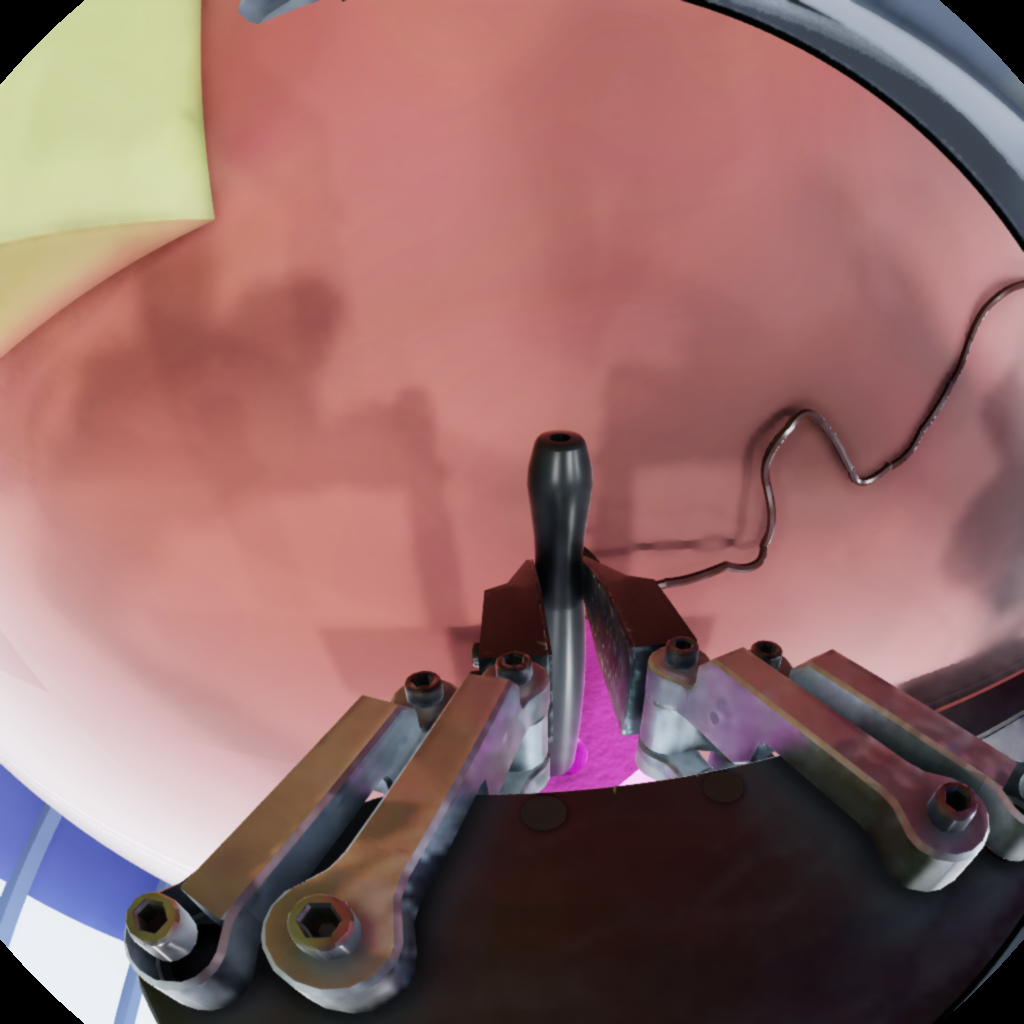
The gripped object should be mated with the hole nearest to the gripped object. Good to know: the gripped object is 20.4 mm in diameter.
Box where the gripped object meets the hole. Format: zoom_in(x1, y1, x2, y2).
zoom_in(480, 660, 650, 830)
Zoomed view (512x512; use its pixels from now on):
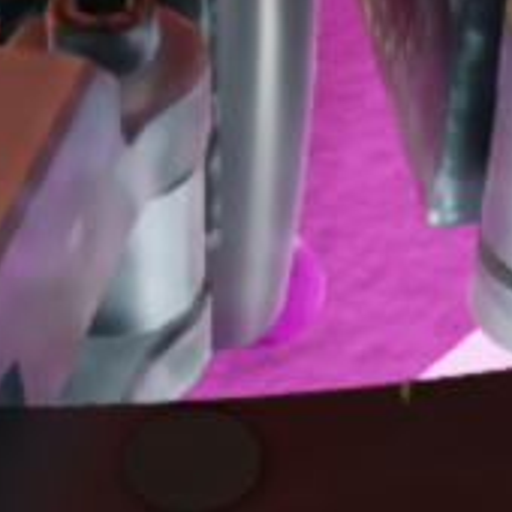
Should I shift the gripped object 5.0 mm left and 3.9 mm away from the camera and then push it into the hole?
Not yet. That move goes the wrong way. Move the gripped object 5.0 mm right and 3.9 mm away from the camera. Then slide it straight in.
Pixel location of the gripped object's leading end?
x=216, y=294
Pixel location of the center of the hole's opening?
x=251, y=284
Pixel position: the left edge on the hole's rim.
x=176, y=281
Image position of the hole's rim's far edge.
x=253, y=222
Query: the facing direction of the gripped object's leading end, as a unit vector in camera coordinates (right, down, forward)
[0.05, 0.85, 0.52]
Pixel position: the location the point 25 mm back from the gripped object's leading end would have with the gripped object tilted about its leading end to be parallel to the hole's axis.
x=218, y=207
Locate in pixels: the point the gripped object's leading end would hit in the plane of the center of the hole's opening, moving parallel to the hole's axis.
x=215, y=305
